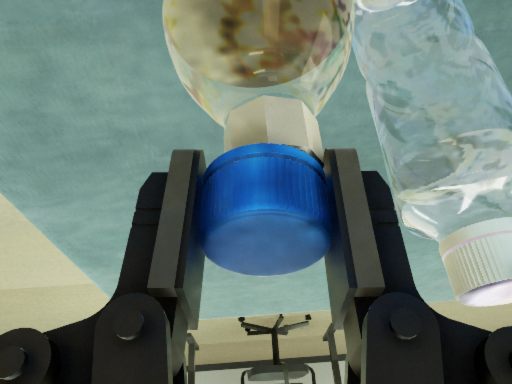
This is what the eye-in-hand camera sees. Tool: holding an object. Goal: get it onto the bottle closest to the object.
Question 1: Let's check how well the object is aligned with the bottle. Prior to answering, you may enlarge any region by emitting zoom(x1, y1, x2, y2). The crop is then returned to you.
zoom(140, 110, 360, 330)
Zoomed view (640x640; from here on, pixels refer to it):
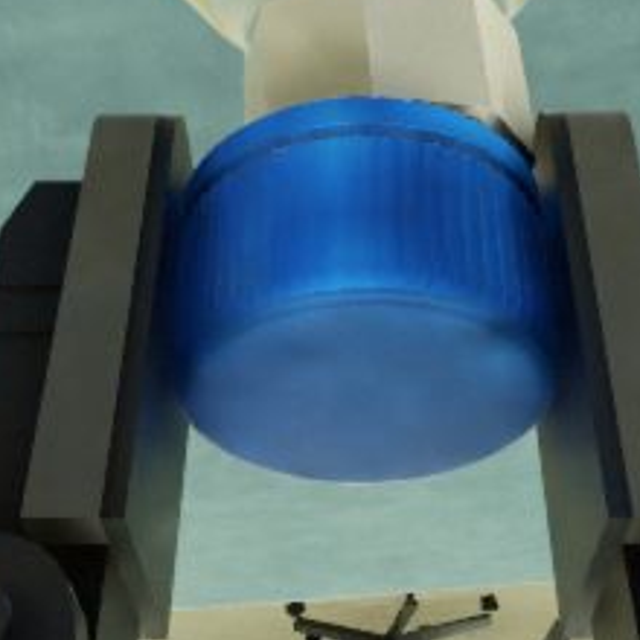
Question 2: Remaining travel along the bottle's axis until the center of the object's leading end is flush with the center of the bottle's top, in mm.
3 mm
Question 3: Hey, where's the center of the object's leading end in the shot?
(360, 220)
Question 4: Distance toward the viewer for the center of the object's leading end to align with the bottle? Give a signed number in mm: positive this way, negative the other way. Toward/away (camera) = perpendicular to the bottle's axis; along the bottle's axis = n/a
1
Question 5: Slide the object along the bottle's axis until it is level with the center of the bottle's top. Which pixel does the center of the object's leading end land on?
(358, 196)
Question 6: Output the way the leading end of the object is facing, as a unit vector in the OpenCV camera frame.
[-0.01, -0.79, 0.62]
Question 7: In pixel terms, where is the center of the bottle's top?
(392, 185)
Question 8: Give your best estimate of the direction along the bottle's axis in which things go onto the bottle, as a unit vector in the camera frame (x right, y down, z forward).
[-0.07, -0.85, 0.52]
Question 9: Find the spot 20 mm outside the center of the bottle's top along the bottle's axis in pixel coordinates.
(415, 400)
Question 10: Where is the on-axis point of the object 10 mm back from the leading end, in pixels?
(363, 317)
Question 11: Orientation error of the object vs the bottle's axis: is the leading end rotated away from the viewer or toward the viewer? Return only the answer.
away
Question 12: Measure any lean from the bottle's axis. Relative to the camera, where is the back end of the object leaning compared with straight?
Toward the camera
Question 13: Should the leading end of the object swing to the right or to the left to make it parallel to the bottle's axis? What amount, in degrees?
3° left
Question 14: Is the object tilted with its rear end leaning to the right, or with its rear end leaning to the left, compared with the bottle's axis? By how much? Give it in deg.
3° left
